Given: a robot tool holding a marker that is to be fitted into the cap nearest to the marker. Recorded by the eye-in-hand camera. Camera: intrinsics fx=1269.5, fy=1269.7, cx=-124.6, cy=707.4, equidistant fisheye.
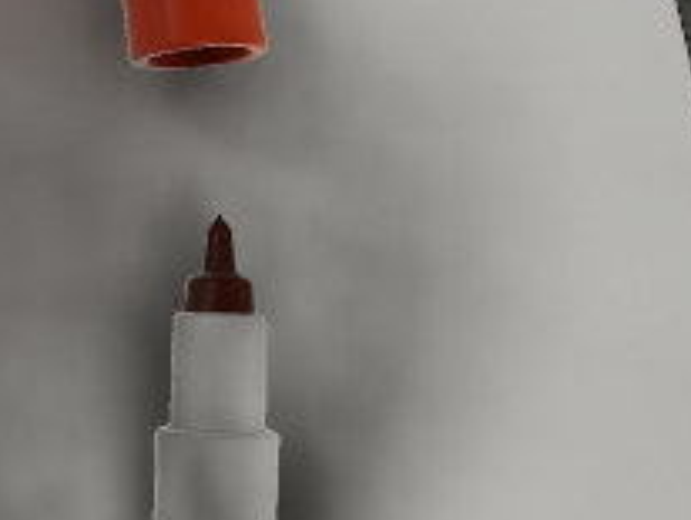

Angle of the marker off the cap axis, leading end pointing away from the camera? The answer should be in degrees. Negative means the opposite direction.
2
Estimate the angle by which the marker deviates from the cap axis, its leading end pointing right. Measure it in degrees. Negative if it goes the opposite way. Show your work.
Leading end at x=219, y=214
30 mm back along its center line: x=216, y=462
If it were straight, that would be at x=245, y=460
The difference has a component of 29.2 px left
At about 8.17 px/mm, that's 29.2 / 8.17 = 3.6 mm
Its tail end leans asin(3.6 / 30) = 7° that way, so its leading end points right
Answer: 7
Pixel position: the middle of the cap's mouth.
x=200, y=57
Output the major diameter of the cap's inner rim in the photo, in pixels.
102 px
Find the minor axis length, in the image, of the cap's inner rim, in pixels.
17 px
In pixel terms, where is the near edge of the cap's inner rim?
x=198, y=48
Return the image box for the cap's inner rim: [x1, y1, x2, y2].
[149, 47, 250, 66]
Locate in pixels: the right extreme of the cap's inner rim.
x=250, y=52
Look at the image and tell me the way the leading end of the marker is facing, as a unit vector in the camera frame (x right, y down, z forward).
[-0.02, -0.95, -0.30]
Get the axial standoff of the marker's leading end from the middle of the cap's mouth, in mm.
18.9 mm
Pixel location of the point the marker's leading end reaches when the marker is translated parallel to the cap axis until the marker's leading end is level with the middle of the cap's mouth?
x=198, y=60
